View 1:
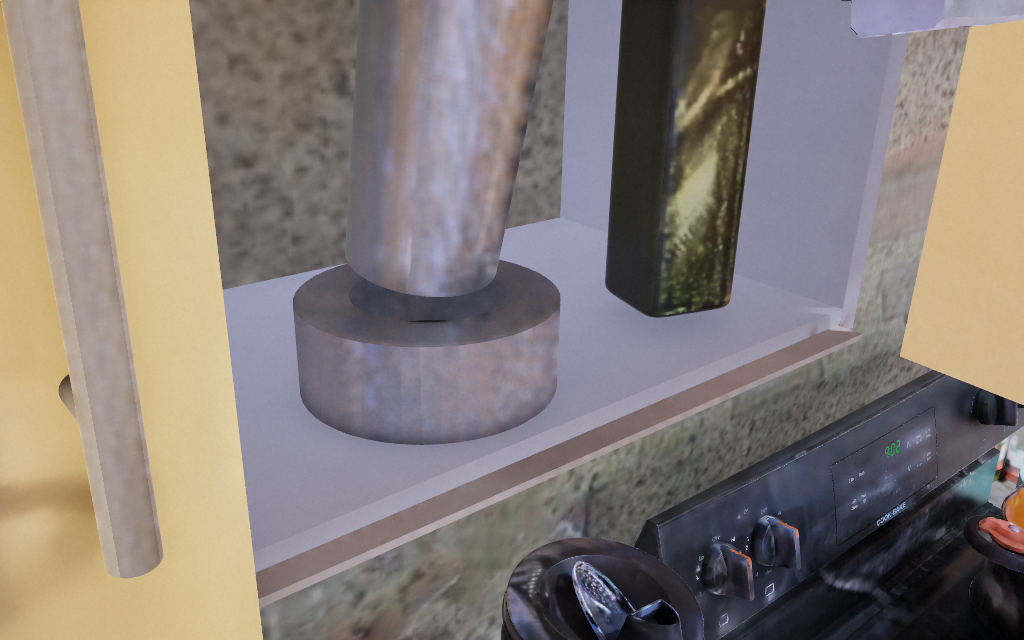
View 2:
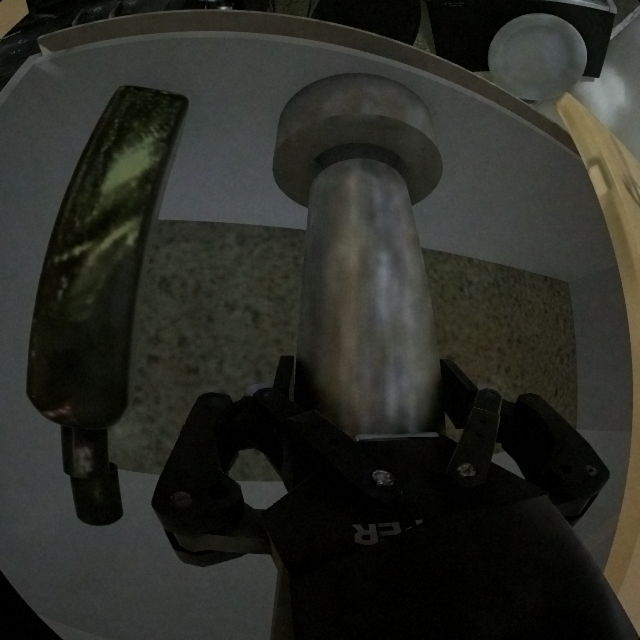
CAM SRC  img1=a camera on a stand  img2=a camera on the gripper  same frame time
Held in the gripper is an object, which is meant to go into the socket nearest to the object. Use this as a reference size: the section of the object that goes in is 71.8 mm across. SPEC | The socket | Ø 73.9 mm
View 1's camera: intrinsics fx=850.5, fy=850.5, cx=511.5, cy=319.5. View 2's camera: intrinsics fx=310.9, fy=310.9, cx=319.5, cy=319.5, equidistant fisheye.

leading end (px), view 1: [421, 261]
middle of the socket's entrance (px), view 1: [428, 292]
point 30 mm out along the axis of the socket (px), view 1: [427, 230]
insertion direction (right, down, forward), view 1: [-0.02, 0.93, 0.38]
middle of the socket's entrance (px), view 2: [358, 176]
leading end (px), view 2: [358, 195]
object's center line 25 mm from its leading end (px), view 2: [360, 221]
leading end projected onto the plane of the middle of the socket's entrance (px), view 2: [358, 179]
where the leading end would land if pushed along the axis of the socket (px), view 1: [422, 290]
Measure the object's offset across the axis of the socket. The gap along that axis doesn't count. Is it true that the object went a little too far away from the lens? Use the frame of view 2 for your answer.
Yes
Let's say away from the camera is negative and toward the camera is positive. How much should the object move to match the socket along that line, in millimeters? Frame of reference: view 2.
+4 mm
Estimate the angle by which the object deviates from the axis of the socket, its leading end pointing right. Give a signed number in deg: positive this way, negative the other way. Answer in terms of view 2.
-2
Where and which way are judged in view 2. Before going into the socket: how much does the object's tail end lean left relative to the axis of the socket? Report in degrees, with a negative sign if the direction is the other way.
-2
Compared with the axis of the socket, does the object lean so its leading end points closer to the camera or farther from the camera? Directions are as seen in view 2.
farther
